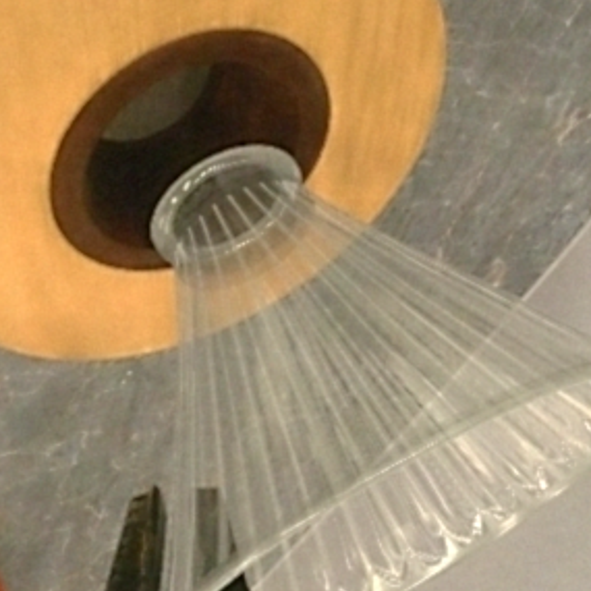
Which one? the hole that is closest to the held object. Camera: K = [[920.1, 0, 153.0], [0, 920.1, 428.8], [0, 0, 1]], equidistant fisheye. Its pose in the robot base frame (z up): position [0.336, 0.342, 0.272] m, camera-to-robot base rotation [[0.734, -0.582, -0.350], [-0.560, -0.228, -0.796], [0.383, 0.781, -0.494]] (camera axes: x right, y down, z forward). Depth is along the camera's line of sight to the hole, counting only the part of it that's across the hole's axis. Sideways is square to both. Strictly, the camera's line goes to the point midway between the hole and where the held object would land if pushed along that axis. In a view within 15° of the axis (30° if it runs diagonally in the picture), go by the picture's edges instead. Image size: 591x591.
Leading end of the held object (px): [224, 203]
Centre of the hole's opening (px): [197, 160]
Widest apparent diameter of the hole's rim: 232 px
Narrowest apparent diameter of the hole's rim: 158 px
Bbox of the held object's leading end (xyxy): [149, 142, 296, 258]
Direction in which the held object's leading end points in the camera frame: [-0.39, -0.82, 0.42]
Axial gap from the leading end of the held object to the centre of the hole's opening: 4 mm
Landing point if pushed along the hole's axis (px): [215, 190]
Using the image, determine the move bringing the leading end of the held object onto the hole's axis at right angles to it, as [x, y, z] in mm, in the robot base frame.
[2.2, 10.7, 0.0]
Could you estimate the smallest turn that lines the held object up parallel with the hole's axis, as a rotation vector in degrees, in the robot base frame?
[-4, 2, 0]
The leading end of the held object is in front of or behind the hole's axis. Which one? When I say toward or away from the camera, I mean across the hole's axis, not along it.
Behind
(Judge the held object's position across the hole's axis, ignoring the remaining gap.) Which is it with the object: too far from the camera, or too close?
Too far from the camera, 11 mm.
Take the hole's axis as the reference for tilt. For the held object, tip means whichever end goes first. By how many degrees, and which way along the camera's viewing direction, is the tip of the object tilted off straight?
4.5° toward the camera
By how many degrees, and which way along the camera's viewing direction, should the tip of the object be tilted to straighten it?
4.5° away from the camera
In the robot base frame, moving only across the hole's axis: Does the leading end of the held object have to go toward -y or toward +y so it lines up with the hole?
+y
